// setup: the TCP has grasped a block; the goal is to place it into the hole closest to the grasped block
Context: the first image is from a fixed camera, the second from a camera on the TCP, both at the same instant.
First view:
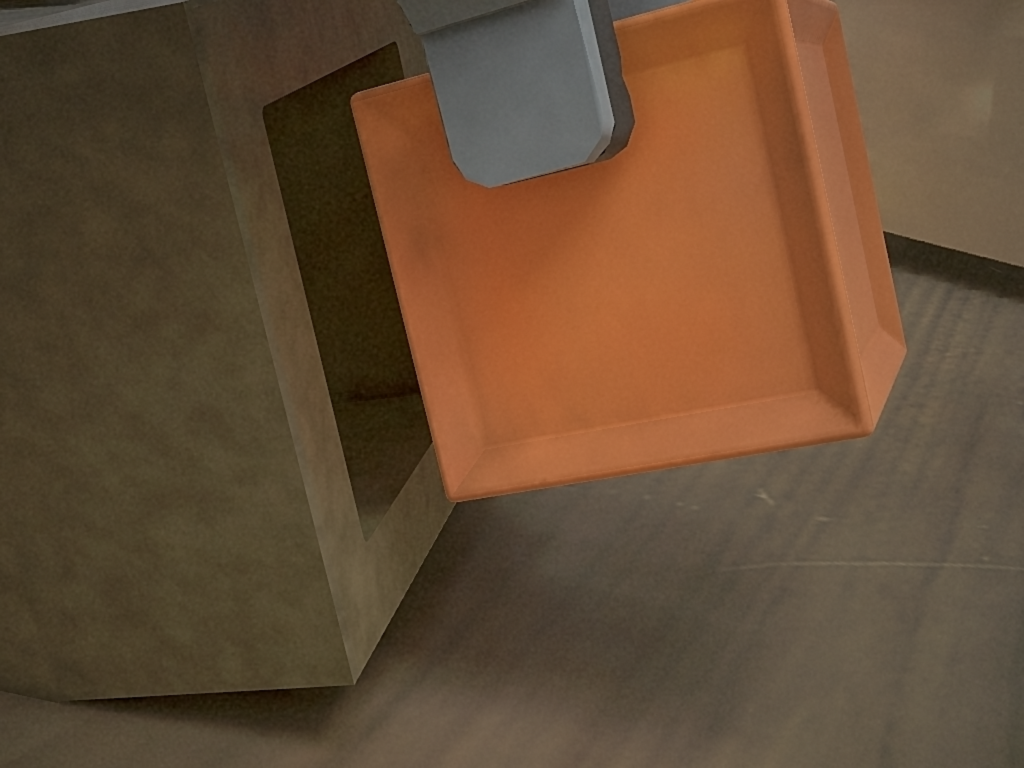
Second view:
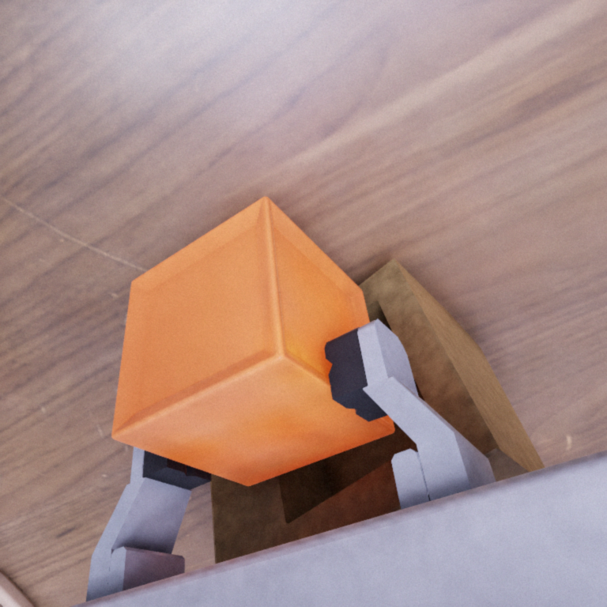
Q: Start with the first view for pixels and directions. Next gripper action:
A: Swing the block's rear end 5° down in the image and 6° away from the camera, pivoting on its leading end. Roll it 10° counterclockwise, as seen from its rear end. Move the block 2 mm up in the image. Then guide it straight in.
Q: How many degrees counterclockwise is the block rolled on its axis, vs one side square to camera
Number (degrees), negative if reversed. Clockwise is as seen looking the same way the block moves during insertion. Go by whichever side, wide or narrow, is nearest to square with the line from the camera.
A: 3
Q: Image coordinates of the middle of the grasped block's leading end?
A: (470, 277)
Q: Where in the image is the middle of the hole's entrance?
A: (382, 271)
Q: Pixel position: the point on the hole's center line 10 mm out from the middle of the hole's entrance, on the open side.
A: (449, 262)
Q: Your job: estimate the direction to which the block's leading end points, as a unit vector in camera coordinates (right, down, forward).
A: [-0.92, 0.17, 0.36]
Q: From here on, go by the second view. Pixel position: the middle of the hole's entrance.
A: (334, 404)
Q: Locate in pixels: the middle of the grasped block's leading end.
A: (307, 385)
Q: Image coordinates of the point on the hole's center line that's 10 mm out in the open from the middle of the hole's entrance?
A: (316, 393)
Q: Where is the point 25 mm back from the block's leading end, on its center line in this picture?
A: (260, 355)
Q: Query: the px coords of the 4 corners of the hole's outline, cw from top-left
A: (262, 386), (377, 299), (438, 429), (286, 524)
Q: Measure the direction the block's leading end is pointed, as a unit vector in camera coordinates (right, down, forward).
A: [0.56, 0.46, 0.68]
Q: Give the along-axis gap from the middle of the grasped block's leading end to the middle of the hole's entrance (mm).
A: 12
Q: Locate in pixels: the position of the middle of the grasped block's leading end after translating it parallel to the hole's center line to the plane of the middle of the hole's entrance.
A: (330, 399)
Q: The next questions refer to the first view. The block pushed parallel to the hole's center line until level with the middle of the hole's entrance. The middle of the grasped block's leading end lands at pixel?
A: (388, 287)
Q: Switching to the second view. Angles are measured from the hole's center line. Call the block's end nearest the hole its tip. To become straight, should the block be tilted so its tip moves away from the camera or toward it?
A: It should be tilted so its tip moves toward the camera.
